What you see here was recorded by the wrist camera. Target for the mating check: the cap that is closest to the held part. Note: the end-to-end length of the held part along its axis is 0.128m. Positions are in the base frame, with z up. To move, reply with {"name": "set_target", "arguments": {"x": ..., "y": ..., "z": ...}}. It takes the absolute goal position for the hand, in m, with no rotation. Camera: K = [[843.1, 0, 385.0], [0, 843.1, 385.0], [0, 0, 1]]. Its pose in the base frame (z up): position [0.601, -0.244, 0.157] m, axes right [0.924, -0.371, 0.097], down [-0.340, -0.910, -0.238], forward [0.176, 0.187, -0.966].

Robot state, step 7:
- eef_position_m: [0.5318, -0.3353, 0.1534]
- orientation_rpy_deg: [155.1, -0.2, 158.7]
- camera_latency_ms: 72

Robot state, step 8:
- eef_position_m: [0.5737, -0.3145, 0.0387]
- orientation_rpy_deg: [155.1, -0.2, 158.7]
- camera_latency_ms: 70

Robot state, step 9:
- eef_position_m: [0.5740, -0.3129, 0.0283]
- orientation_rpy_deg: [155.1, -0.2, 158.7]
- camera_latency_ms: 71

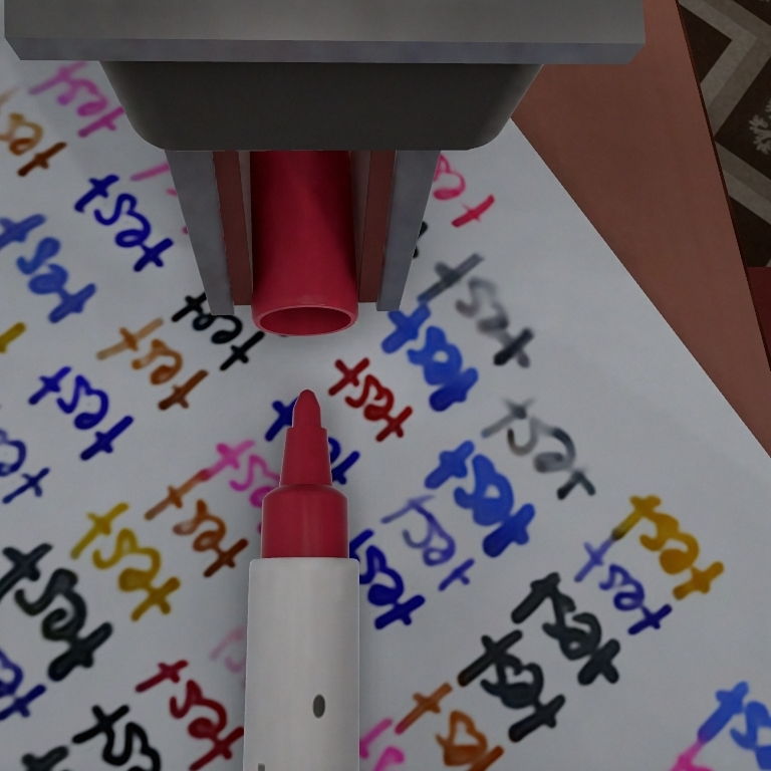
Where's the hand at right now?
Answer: [0.5740, -0.3129, 0.0283]
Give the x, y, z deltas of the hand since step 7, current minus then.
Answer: [0.0422, 0.0224, -0.1251]
